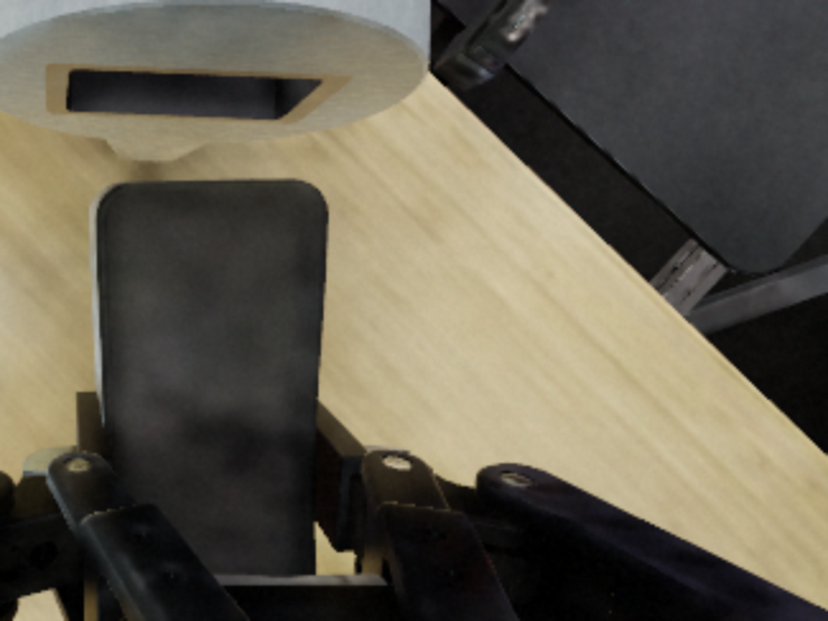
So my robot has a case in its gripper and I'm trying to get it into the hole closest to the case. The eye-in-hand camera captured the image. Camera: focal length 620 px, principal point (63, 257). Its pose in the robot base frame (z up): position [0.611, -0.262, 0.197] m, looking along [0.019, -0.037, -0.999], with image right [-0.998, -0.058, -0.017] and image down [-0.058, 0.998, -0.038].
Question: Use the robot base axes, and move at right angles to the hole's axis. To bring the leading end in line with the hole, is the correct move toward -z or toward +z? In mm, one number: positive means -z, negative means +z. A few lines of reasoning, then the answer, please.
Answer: Move to the right ≈ -4.9 mm, along [-0.98, -0.01, 0.18]
Move away from the viewer ≈ 2.2 mm, along [-0.18, 0.00, -0.98]
z: -4.9 × 0.18 + 2.2 × -0.98 = -3.0 mm
Final answer: 3.0
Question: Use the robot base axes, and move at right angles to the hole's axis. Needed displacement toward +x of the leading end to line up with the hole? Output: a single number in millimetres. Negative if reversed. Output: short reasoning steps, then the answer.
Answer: Move to the right ≈ -4.9 mm, along [-0.98, -0.01, 0.18]
Move away from the viewer ≈ 2.2 mm, along [-0.18, 0.00, -0.98]
x: -4.9 × -0.98 + 2.2 × -0.18 = 4.4 mm
Final answer: 4.4
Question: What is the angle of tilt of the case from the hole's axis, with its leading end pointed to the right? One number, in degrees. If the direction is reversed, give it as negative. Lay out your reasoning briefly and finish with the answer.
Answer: Leading end at (200, 178)
50 mm back along its center line: (199, 382)
If it were straight, that would be at (192, 387)
The difference has a component of 7.9 px to the right
At about 4.23 px/mm, that's 7.9 / 4.23 = 1.9 mm
Its back end leans asin(1.9 / 50) = 2° that way, so its leading end points to the left
Final answer: -2
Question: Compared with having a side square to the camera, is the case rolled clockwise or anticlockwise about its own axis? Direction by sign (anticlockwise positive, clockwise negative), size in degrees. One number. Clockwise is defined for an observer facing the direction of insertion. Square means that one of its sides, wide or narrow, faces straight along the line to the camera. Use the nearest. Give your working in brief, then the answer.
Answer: Across its leading end, its midline runs from (107, 179) to (294, 177)
Square to the camera, that would run from (108, 180) to (298, 176)
So it's rolled about 11° clockwise
Final answer: -11
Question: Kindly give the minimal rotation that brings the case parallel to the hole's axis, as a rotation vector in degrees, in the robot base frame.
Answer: [7, 0, -3]
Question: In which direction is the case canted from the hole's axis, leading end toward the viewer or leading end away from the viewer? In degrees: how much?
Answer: Toward, 8 degrees
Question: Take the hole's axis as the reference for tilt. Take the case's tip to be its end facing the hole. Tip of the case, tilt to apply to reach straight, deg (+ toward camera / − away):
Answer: -8°
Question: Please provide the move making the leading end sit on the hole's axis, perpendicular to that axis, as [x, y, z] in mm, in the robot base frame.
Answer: [4.4, 0.0, -3.1]
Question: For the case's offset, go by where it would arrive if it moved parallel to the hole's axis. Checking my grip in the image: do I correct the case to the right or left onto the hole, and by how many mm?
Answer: Left, 4.9 mm
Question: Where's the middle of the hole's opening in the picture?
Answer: (183, 97)
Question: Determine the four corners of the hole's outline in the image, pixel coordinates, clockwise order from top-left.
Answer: (64, 68), (330, 79), (278, 120), (66, 111)
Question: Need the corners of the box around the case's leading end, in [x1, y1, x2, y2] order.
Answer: [106, 174, 305, 181]
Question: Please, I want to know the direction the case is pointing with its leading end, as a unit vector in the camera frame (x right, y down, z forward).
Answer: [-0.01, -1.00, -0.09]
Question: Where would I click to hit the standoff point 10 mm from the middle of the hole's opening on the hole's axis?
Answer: (181, 137)
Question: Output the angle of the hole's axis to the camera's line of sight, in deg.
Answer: 73 degrees
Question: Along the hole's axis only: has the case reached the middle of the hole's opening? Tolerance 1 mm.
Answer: No
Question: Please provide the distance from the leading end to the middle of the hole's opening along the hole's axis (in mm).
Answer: 20.4 mm
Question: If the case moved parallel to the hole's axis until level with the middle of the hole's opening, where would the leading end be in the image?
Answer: (203, 94)
